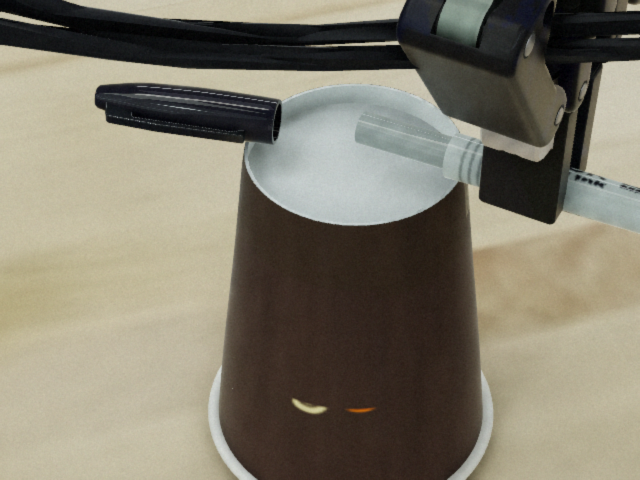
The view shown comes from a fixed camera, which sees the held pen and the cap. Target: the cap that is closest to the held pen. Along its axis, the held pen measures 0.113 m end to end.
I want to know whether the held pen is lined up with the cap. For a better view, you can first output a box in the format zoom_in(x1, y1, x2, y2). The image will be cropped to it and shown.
zoom_in(210, 0, 500, 290)
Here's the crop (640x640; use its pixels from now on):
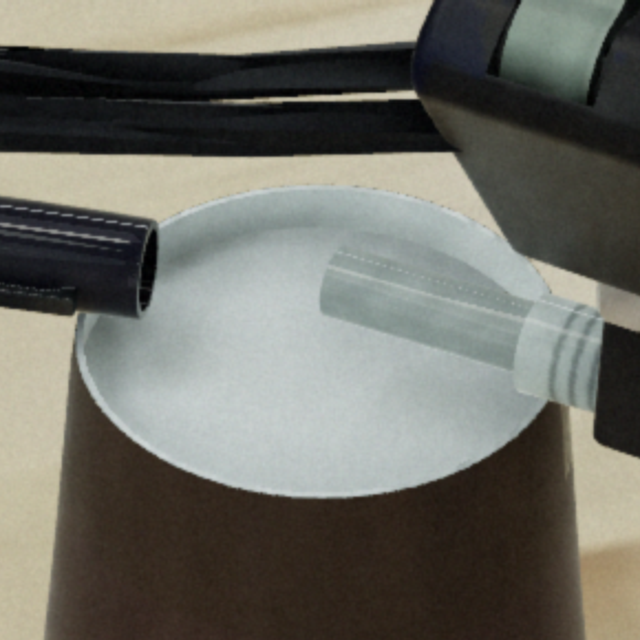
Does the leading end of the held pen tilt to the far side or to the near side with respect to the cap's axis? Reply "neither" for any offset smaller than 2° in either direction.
far side
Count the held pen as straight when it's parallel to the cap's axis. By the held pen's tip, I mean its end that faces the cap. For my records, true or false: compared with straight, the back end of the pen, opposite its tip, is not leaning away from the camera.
True
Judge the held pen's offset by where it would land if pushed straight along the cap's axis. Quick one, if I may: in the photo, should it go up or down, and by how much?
Down, 1.9 mm
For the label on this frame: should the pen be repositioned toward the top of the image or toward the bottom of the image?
Bottom
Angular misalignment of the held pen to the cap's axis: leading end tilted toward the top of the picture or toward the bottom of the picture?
up
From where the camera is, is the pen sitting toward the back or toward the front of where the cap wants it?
front
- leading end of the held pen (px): (335, 281)
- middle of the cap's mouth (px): (148, 269)
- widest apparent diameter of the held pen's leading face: 73 px
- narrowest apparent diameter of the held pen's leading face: 25 px
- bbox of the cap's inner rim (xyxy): [139, 228, 157, 310]
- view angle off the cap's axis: 80°
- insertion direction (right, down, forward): [-0.98, -0.15, 0.14]
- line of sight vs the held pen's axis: 70°
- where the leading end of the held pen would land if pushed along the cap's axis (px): (146, 253)
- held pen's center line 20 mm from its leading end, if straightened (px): (497, 304)
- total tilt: 15°
